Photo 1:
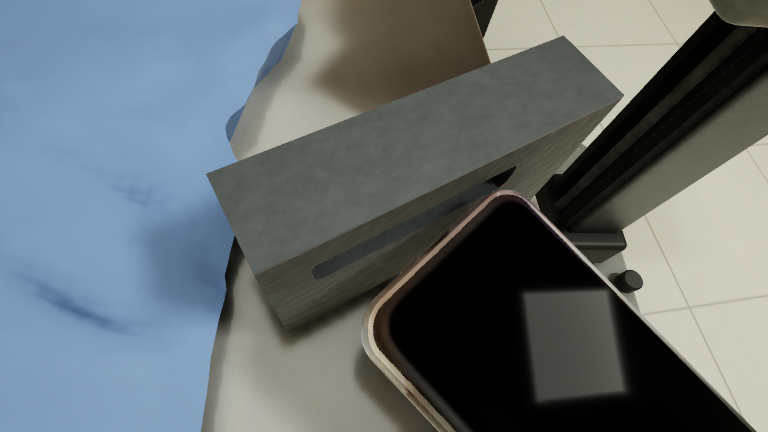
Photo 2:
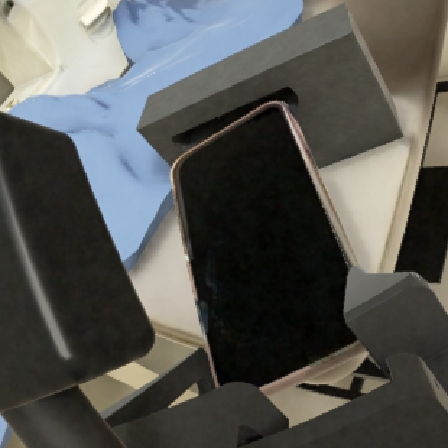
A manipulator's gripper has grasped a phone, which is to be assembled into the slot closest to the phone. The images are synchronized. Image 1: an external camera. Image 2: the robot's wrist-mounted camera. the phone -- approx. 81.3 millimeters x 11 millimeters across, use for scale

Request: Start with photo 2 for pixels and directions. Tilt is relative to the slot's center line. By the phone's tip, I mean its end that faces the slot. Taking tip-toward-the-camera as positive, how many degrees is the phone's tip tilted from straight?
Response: -3 degrees

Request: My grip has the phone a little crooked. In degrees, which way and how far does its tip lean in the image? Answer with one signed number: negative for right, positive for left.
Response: 15°

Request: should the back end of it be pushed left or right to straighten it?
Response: left

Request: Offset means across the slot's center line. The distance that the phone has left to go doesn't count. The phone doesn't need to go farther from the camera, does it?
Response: No, it doesn't.
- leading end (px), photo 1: (430, 245)
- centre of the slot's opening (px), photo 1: (420, 220)
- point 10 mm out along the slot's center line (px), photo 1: (436, 243)
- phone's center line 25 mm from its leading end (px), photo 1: (481, 299)
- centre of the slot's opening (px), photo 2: (232, 121)
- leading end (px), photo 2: (226, 133)
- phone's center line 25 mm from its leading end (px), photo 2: (234, 162)
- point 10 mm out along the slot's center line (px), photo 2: (231, 132)
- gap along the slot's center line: 0.010 m
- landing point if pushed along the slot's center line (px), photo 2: (228, 122)
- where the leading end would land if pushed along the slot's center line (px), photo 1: (415, 222)
